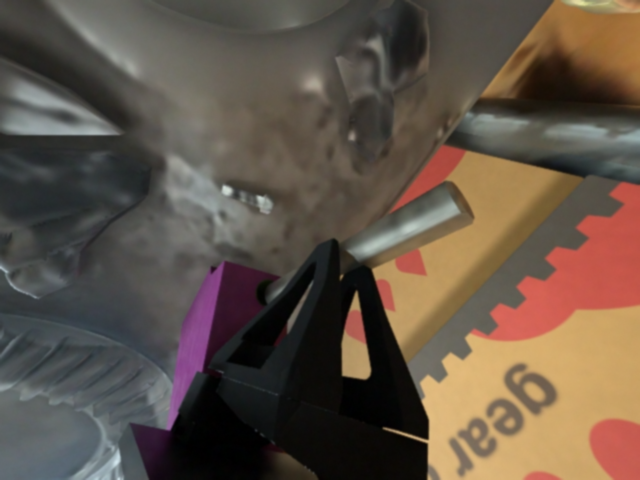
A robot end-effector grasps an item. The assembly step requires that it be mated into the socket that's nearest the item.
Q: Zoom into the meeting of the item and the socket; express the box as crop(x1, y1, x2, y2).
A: crop(220, 250, 320, 350)
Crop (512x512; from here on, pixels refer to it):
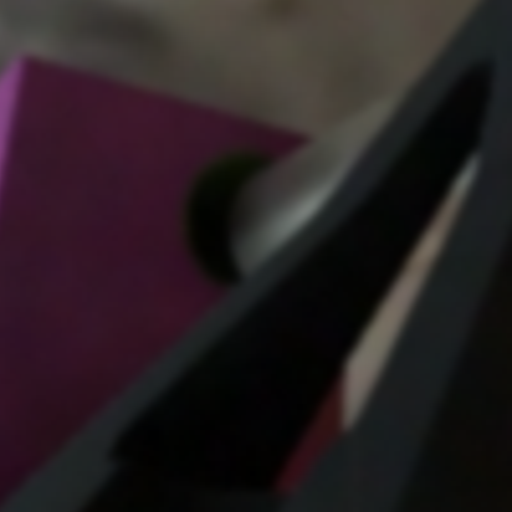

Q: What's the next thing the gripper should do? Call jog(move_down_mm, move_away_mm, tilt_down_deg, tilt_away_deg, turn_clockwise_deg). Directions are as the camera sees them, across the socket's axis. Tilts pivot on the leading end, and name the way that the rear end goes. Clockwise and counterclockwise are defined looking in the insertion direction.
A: jog(-3.8, -2.1, -3, -2, 0)

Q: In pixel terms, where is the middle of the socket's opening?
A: [256, 226]

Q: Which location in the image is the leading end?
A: [286, 240]

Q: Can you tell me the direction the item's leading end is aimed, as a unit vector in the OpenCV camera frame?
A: [-0.67, 0.43, 0.60]

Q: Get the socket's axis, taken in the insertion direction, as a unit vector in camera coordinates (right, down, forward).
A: [-0.63, 0.46, 0.63]

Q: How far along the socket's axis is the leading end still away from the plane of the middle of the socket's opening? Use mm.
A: 1 mm

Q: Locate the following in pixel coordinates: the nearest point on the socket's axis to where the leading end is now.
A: [261, 222]
